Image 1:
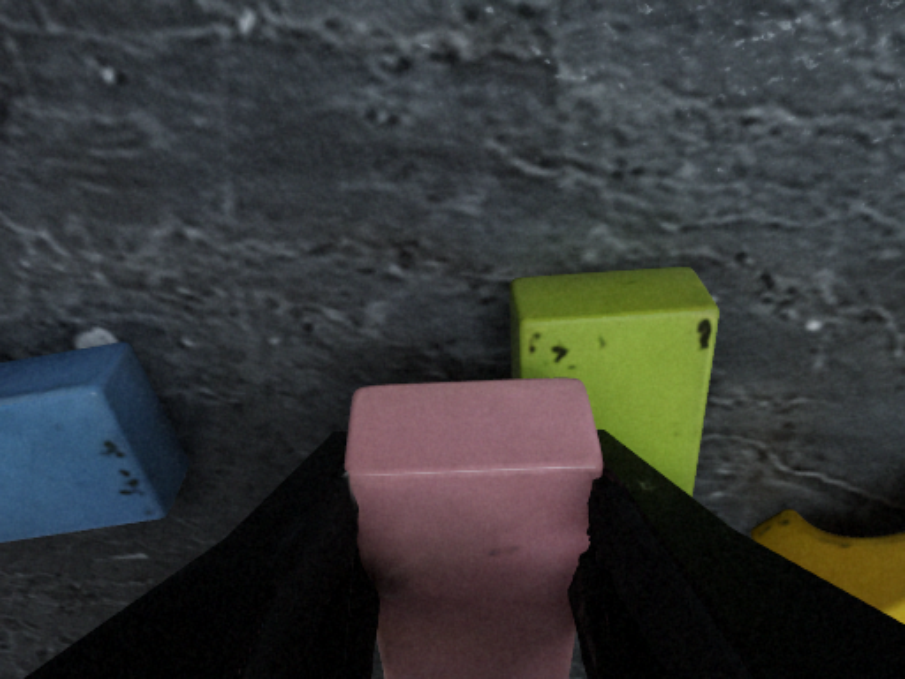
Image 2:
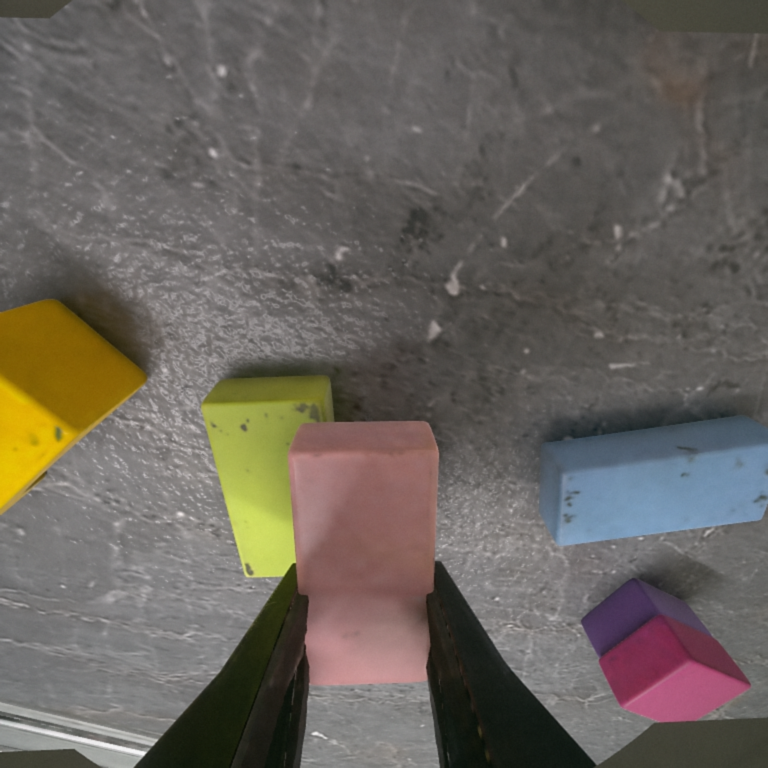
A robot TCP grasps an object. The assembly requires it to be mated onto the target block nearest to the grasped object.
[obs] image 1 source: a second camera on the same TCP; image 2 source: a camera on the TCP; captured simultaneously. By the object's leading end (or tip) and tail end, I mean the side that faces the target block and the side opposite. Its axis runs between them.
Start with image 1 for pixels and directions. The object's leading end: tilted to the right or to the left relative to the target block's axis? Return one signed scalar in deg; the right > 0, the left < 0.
1

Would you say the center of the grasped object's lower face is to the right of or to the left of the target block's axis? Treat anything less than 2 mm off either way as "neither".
Left

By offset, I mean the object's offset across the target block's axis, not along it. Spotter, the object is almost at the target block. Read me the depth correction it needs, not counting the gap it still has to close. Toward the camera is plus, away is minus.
-5 mm

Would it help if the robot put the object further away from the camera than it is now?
Yes

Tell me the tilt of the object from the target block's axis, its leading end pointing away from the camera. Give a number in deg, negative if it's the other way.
-9

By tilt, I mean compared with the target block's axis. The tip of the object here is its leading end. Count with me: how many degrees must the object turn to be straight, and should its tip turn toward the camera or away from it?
9 degrees, away from the camera.

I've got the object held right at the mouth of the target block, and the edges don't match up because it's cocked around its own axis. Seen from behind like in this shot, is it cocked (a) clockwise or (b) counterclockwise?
a

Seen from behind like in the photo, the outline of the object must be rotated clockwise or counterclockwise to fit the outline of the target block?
counterclockwise
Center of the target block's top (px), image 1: x=610, y=471
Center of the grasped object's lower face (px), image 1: x=471, y=521
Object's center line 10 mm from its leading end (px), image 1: x=475, y=579
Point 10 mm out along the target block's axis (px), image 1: x=624, y=515
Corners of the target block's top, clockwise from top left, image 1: x=517, y=321, x=724, y=307, x=682, y=588, x=524, y=597
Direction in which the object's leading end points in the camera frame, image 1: [-0.03, -0.64, 0.77]
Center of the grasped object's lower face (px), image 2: x=366, y=533
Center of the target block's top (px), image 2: x=278, y=500
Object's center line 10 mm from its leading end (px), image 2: x=365, y=562
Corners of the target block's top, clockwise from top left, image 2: x=196, y=403, x=323, y=398, x=342, y=575, x=243, y=580
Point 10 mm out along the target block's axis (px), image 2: x=270, y=528
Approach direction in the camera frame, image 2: [-0.03, -0.43, 0.90]
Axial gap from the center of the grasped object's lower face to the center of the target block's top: 11 mm
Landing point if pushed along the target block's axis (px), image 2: x=366, y=502
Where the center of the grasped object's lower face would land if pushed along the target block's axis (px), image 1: x=469, y=472
